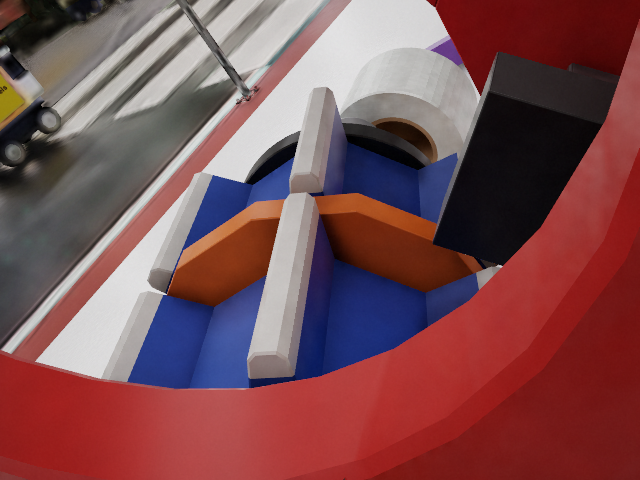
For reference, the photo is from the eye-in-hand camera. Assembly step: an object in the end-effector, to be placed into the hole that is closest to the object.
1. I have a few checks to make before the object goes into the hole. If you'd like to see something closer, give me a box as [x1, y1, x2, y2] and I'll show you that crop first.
[180, 0, 480, 300]
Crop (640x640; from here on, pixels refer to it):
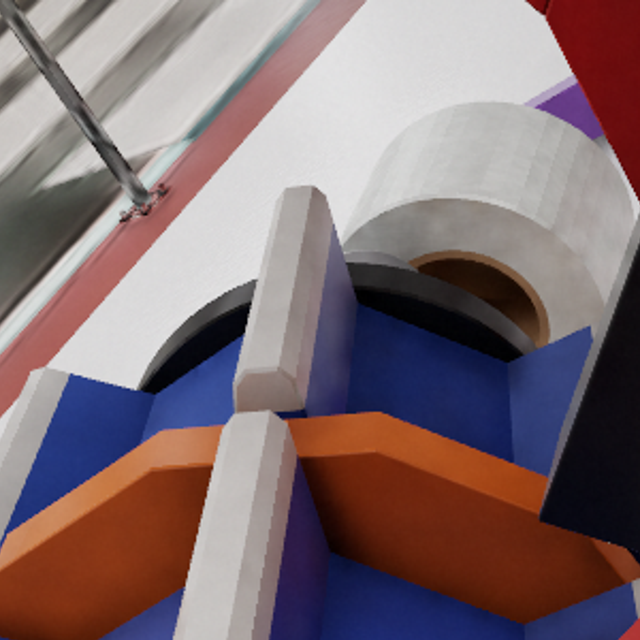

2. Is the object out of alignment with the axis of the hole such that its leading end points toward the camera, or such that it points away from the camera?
Away

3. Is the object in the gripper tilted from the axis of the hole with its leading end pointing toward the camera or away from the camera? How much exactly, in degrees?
12 degrees away

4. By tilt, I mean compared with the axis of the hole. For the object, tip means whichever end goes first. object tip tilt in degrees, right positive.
-8

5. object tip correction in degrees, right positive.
8

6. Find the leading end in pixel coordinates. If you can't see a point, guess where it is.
(366, 309)

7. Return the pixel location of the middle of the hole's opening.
(462, 325)

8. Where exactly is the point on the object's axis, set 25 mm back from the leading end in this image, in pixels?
(357, 403)

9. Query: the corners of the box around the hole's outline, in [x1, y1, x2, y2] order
[386, 258, 539, 388]

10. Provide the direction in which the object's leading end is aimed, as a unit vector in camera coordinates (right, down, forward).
[0.08, -0.55, 0.83]

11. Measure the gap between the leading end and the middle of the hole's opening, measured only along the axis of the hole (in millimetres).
4

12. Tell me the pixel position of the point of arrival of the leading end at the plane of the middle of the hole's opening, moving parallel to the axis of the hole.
(373, 292)
